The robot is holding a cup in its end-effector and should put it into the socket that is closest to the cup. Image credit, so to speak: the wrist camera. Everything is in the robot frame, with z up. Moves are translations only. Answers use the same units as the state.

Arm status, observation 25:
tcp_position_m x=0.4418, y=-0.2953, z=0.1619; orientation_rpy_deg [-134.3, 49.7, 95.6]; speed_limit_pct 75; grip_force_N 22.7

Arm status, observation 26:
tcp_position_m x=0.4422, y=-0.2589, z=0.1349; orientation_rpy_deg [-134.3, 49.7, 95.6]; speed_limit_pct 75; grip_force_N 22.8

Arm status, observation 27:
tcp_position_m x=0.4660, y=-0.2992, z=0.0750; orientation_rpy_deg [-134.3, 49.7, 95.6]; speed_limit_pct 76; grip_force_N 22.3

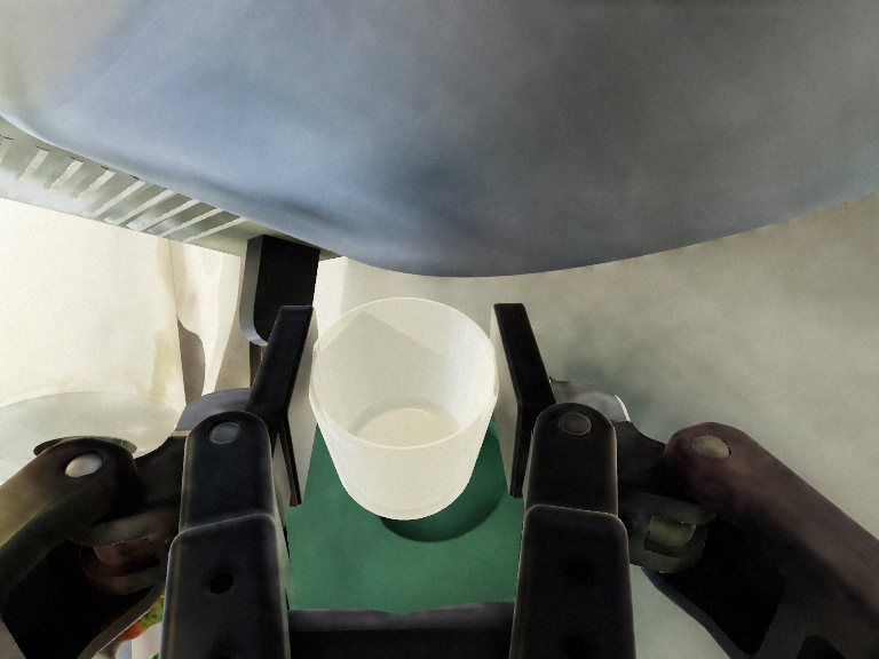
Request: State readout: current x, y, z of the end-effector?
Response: x=0.4660, y=-0.2992, z=0.0750
